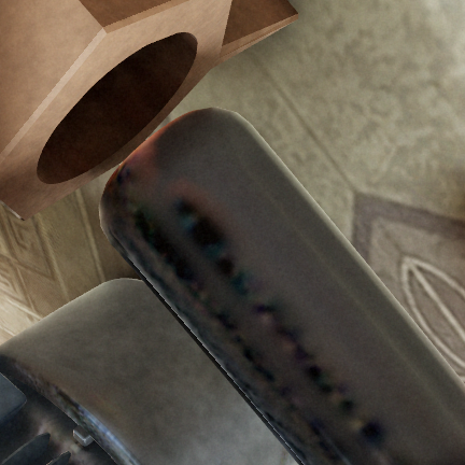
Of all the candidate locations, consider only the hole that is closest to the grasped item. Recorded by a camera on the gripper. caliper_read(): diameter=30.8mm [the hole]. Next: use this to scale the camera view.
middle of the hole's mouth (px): x=120, y=112
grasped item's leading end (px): x=152, y=150
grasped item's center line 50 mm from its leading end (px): x=353, y=394
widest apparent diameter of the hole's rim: 211 px
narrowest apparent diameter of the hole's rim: 66 px
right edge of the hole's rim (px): x=198, y=40
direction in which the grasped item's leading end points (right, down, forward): [-0.64, -0.77, -0.05]
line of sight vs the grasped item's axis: 77.7 deg
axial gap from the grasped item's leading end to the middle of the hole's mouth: 6.1 mm
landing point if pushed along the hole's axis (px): x=125, y=121

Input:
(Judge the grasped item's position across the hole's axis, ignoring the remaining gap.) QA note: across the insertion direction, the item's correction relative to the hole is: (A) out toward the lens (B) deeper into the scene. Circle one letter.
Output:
A

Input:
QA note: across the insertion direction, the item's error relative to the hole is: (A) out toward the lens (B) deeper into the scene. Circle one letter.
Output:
B

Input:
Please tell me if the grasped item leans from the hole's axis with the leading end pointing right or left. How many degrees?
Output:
right, 2.0 deg

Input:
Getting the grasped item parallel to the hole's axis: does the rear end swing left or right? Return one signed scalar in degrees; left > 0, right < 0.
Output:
-2.0

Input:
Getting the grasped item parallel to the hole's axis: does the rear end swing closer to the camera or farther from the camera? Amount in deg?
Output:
closer, 0.1 deg
